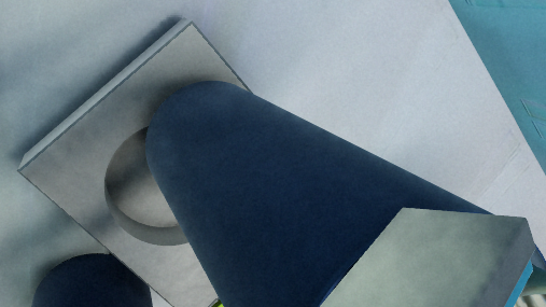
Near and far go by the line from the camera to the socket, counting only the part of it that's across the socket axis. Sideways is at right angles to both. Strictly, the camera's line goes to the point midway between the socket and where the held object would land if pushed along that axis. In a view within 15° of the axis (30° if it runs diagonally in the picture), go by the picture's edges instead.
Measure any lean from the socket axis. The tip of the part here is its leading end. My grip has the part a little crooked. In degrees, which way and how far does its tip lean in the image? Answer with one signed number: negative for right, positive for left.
4°
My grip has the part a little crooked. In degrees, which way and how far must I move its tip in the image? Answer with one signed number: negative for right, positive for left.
-4°
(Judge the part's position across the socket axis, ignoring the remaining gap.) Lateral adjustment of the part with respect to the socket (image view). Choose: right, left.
Left
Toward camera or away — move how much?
13.4 mm away from the camera.
